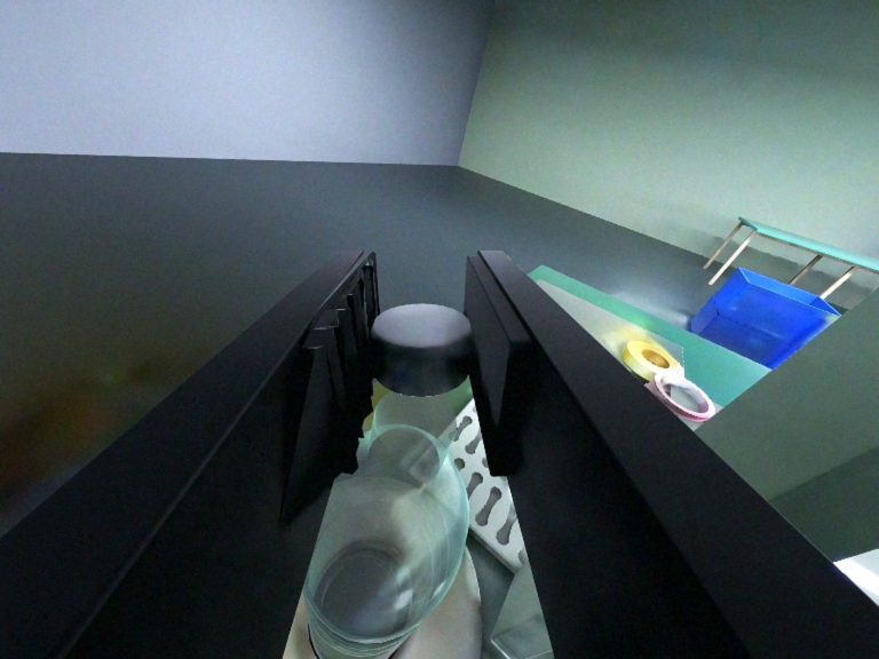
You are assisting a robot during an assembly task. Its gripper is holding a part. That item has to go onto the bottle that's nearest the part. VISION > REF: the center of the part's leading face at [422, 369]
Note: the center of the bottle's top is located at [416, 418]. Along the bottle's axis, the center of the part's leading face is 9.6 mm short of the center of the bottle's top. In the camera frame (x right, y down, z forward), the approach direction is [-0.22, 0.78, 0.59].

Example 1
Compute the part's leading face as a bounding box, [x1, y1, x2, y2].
[374, 345, 468, 400]

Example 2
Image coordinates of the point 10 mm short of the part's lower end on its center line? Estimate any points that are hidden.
[421, 335]

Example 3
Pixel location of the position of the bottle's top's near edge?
[405, 457]

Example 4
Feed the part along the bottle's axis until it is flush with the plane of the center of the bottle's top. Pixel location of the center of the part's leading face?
[415, 392]

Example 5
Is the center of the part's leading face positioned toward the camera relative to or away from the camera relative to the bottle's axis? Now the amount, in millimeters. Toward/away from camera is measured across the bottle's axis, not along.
away, 8.5 mm

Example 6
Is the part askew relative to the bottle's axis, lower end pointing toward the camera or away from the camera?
toward

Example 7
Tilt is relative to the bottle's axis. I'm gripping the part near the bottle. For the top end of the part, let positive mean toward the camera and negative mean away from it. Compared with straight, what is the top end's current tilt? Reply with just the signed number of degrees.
-8.7

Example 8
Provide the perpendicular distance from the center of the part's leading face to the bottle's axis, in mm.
8.8 mm
